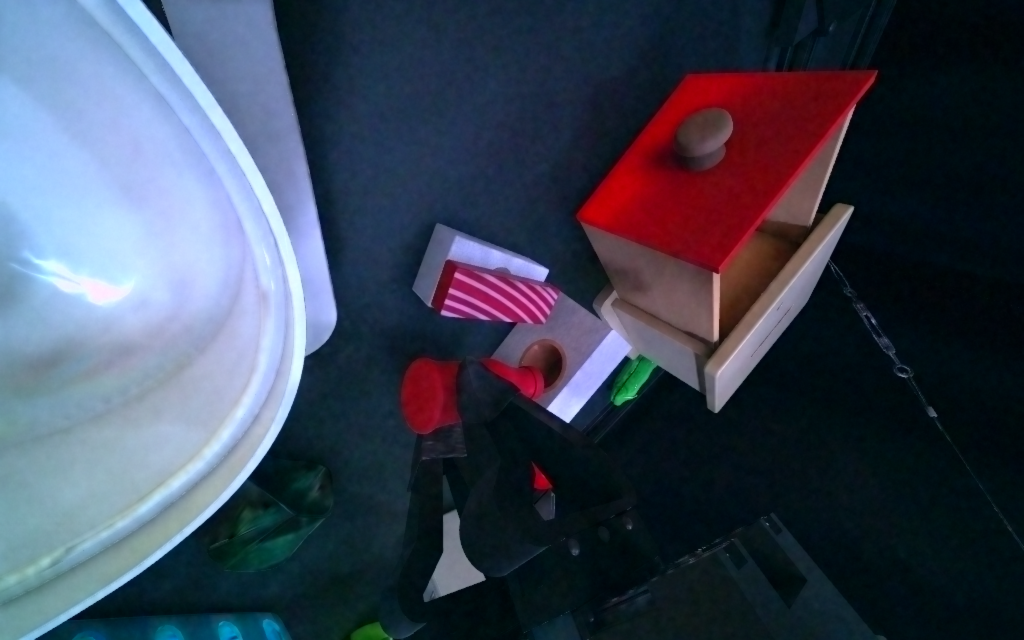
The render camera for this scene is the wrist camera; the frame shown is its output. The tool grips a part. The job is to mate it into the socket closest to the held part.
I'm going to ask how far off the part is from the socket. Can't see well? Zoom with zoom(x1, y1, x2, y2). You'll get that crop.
zoom(390, 240, 610, 460)
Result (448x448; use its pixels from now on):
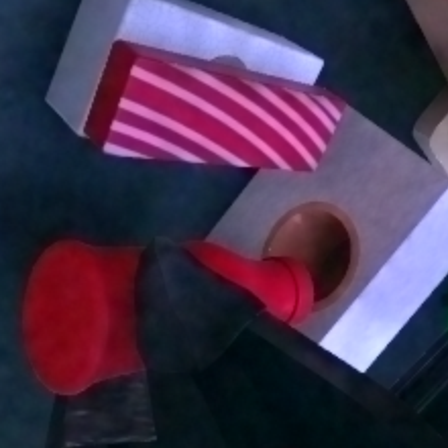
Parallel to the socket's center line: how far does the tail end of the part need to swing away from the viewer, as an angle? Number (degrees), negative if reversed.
-5
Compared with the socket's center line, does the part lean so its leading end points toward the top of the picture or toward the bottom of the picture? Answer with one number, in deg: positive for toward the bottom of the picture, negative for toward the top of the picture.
-15
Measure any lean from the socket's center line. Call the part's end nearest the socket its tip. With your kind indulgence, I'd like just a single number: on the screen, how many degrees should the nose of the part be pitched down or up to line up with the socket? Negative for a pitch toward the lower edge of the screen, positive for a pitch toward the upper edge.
-15°
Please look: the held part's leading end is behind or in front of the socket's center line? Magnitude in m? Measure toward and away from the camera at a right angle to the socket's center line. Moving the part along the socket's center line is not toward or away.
0.0082 m in front
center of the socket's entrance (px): (307, 256)
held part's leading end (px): (287, 291)
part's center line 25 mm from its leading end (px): (225, 298)
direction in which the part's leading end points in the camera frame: [0.69, 0.08, 0.72]
